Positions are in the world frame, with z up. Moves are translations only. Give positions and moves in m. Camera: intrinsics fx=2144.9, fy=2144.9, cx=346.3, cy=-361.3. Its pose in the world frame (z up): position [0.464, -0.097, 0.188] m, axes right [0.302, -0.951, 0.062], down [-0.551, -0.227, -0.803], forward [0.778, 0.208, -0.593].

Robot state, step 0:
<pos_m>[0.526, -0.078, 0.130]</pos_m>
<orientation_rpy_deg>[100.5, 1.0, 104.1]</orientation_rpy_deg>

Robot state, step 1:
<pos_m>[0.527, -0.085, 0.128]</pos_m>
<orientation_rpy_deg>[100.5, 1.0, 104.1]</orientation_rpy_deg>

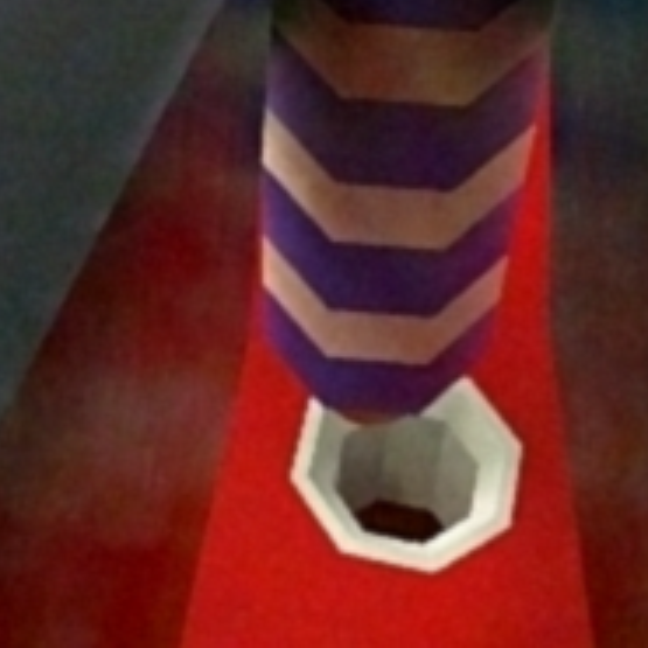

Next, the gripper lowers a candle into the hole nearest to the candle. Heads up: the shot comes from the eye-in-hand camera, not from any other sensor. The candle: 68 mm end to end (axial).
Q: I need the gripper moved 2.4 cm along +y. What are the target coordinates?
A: [0.527, -0.061, 0.128]
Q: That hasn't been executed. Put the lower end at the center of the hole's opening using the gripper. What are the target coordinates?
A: [0.532, -0.087, 0.114]
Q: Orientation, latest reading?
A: [100.5, 1.0, 104.1]
